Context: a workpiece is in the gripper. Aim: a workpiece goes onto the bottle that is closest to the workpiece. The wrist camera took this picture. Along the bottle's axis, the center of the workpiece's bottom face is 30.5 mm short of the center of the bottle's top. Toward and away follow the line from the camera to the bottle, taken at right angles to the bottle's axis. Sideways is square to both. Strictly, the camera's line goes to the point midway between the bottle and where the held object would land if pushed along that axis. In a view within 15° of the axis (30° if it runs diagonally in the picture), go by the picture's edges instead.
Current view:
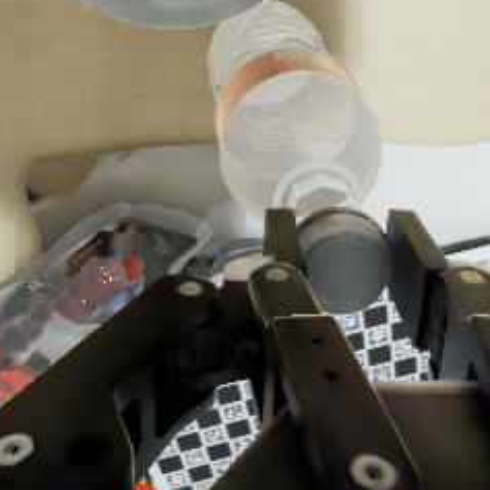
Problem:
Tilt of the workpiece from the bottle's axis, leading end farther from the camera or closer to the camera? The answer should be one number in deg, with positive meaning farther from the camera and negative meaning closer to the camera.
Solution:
9.2
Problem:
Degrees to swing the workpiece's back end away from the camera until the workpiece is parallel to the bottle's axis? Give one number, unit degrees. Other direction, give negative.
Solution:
9.2
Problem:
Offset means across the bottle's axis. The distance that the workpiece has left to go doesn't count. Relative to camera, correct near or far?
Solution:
Far
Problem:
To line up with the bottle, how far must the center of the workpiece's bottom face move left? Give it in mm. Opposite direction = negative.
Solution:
0
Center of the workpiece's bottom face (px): x=336, y=255
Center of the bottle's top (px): x=322, y=215
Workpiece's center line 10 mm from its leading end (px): x=343, y=271
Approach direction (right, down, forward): [-0.08, -0.46, 0.88]
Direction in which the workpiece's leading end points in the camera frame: [-0.02, -0.32, 0.95]
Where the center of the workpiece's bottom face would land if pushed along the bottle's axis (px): x=316, y=203
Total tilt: 9.2 deg
